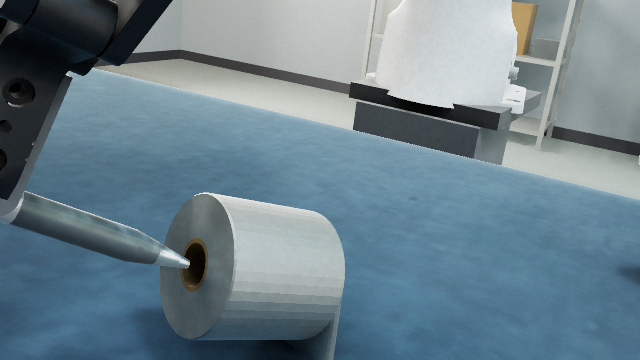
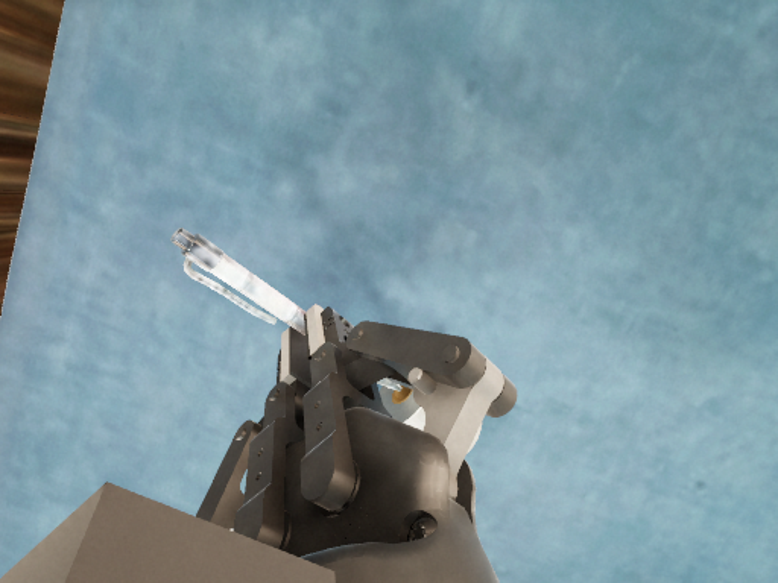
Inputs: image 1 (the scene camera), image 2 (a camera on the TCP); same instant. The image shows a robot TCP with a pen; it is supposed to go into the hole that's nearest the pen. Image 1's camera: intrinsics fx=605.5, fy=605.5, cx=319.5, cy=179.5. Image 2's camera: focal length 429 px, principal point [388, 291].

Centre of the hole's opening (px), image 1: [193, 264]
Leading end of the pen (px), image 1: [187, 264]
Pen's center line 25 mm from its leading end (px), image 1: [116, 240]
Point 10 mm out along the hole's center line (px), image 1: [165, 262]
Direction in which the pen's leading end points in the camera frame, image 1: [0.67, 0.36, 0.65]
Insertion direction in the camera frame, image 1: [0.75, 0.17, 0.65]
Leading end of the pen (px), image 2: [399, 389]
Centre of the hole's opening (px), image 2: [403, 391]
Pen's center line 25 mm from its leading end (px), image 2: [371, 369]
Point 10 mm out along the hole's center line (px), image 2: [391, 381]
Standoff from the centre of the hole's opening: 2.4 mm
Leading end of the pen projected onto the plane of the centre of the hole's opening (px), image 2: [402, 391]
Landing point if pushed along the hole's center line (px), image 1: [194, 264]

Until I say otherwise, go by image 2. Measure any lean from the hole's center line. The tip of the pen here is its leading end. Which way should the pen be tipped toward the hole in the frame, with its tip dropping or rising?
dropping

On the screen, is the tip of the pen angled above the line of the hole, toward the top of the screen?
Yes

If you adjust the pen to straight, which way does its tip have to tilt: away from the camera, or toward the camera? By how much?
Toward the camera, 12 degrees

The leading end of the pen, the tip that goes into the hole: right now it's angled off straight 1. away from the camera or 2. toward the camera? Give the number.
1

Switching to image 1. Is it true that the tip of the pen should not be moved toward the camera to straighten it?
No

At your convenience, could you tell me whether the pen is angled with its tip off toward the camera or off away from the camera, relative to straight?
Away
